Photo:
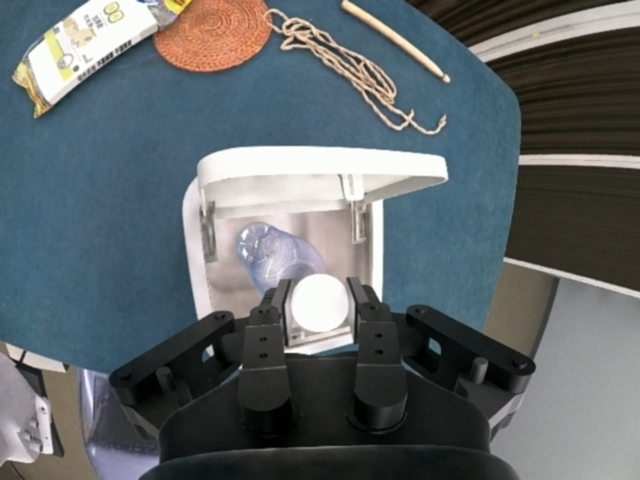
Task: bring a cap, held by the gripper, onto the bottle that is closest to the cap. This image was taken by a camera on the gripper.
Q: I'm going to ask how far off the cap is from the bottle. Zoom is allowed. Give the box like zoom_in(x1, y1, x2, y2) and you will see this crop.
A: zoom_in(270, 240, 380, 350)
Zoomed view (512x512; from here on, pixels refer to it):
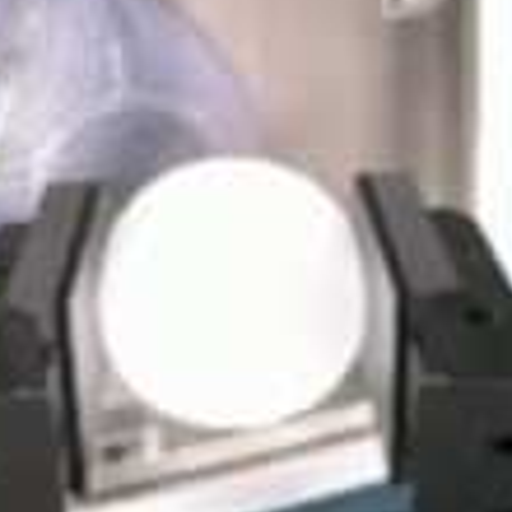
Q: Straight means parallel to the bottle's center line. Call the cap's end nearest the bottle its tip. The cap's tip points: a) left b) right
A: b
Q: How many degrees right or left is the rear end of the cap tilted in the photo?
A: 22° left.
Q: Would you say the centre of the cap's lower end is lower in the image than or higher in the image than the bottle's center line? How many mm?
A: lower, 0.5 mm
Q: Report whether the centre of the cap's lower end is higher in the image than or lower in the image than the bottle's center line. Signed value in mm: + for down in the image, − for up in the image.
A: 0.5
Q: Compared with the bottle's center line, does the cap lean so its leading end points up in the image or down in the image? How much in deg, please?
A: up, 2°
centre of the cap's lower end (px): [231, 278]
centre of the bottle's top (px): [134, 192]
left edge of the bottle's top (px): [30, 204]
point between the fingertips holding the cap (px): [231, 272]
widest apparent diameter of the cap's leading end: 259 px
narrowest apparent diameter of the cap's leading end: 233 px
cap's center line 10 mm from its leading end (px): [233, 314]
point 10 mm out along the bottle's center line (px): [157, 212]
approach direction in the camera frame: [-0.39, -0.15, 0.91]
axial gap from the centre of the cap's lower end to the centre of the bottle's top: 35.3 mm
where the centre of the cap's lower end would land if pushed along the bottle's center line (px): [137, 194]
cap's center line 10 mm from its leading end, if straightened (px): [265, 308]
